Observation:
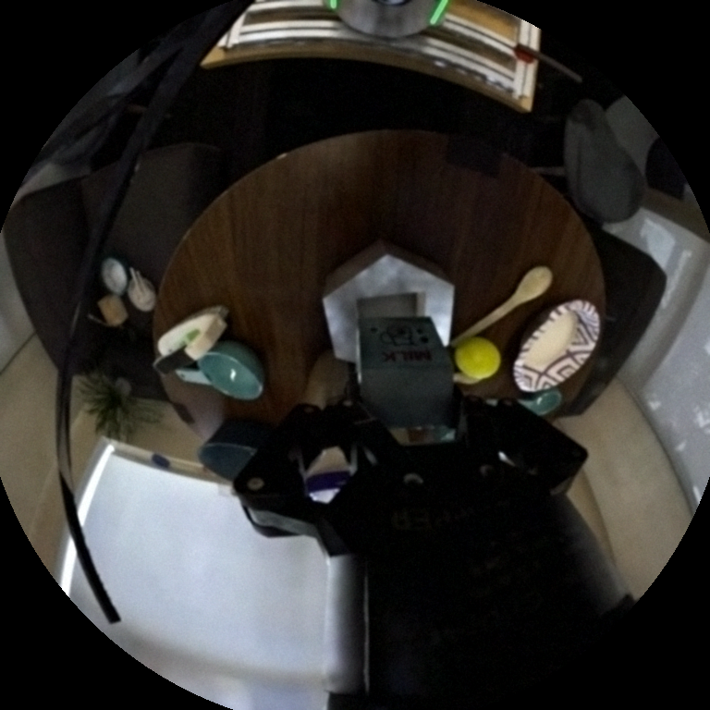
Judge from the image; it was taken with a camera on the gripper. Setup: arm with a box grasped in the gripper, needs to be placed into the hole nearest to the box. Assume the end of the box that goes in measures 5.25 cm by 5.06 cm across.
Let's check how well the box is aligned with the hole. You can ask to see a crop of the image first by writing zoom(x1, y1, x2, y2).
zoom(290, 210, 530, 450)
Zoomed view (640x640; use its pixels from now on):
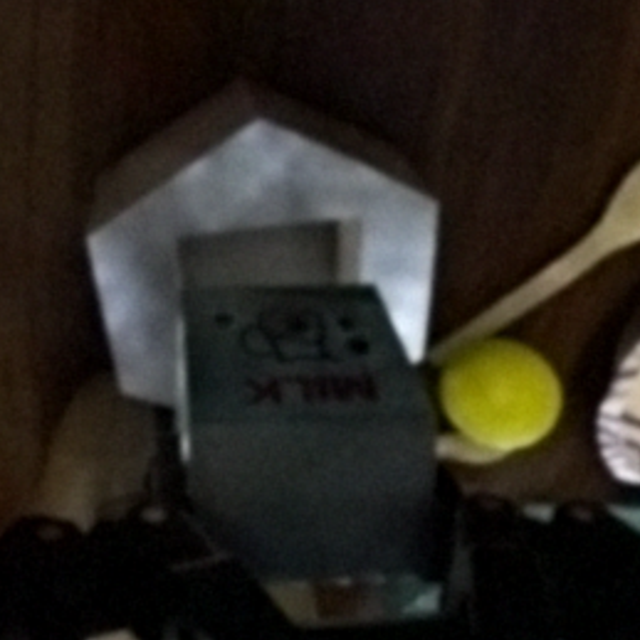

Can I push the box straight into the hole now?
No. Twist the box 7° counterclockwise, as seen from its tail end. Move the box 4.1 mm right and 4.8 mm farther from the camera. Then guide it straight in.

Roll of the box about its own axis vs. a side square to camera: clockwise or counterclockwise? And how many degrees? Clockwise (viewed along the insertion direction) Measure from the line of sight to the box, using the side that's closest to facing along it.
15° clockwise

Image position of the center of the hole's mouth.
(271, 303)

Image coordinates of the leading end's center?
(270, 357)

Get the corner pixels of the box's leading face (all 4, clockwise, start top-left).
(177, 280), (375, 281), (346, 420), (177, 424)

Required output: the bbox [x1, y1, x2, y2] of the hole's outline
[170, 216, 363, 380]

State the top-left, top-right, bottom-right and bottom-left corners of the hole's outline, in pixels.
(170, 236), (363, 216), (356, 361), (190, 380)

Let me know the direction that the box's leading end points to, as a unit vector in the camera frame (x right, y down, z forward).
[-0.03, -0.65, 0.76]

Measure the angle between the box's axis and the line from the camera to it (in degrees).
39

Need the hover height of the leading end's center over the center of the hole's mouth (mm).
31.9

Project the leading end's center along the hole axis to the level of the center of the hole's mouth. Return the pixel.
(256, 294)

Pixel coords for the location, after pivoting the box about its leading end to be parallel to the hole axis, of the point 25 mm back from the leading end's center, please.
(284, 418)
